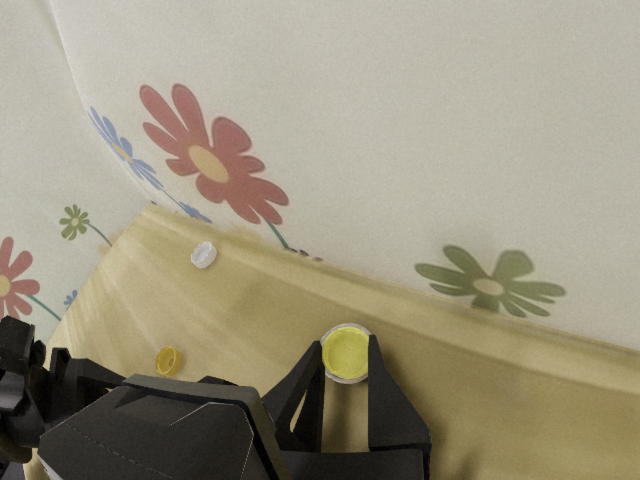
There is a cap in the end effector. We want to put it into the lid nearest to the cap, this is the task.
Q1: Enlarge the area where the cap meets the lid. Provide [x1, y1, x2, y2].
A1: [280, 290, 430, 440]
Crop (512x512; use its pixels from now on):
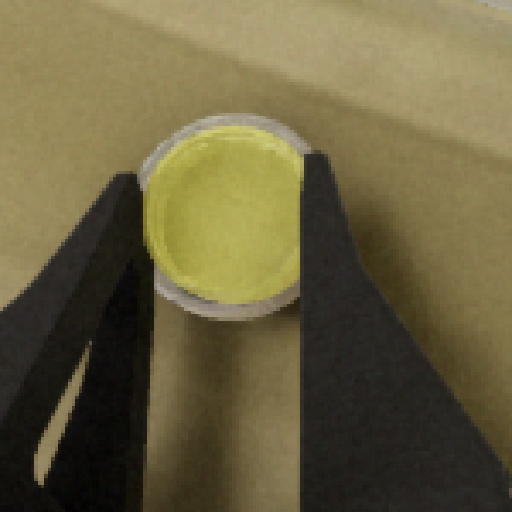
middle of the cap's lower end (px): [240, 222]
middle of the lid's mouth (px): [223, 208]
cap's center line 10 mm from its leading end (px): [228, 211]
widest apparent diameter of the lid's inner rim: 199 px
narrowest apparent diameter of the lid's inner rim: 177 px
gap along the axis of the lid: 10.4 mm
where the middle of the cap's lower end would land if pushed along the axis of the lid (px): [255, 238]
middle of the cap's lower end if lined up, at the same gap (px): [206, 191]
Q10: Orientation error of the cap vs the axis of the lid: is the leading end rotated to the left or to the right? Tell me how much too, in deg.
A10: 4° left
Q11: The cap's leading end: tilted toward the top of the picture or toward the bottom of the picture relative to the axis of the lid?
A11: up
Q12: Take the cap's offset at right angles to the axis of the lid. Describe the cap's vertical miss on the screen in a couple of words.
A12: Too far down
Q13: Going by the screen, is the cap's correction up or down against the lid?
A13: The correction is up on the screen.
